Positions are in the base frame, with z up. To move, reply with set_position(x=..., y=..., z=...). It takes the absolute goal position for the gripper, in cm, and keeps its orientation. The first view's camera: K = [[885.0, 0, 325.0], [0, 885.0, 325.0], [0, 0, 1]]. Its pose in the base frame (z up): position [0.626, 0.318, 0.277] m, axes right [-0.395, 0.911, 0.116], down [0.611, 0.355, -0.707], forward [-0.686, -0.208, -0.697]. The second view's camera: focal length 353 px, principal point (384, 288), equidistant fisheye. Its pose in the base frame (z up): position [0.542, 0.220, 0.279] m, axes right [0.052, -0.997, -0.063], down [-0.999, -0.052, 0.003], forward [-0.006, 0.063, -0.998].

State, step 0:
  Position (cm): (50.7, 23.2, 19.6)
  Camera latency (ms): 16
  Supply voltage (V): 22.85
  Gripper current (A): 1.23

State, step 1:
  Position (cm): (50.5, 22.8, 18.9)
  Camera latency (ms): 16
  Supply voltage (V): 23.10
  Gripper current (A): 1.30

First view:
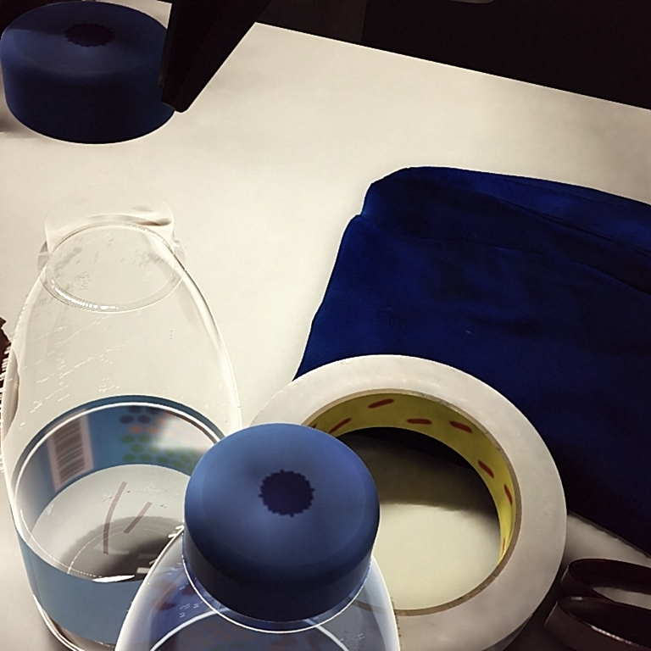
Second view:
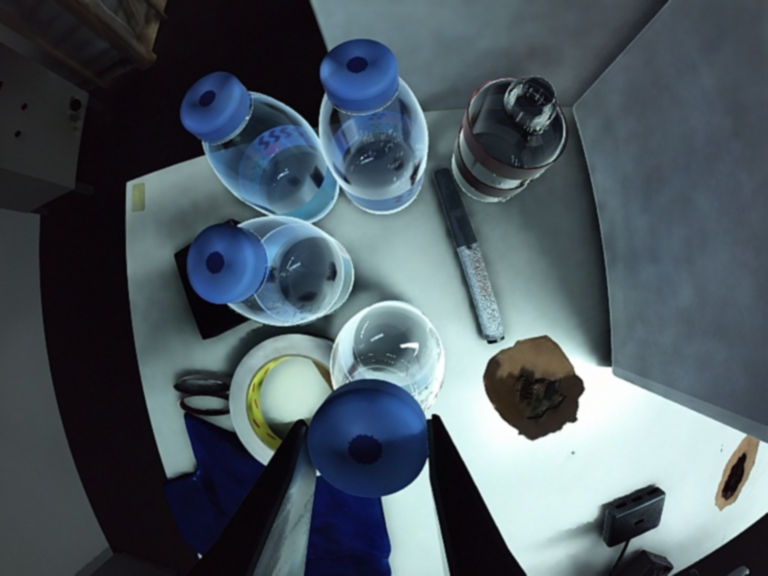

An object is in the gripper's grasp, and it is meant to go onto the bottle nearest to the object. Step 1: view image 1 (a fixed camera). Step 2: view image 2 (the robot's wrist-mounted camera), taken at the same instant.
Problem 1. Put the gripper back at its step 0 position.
set_position(x=50.7, y=23.2, z=19.6)
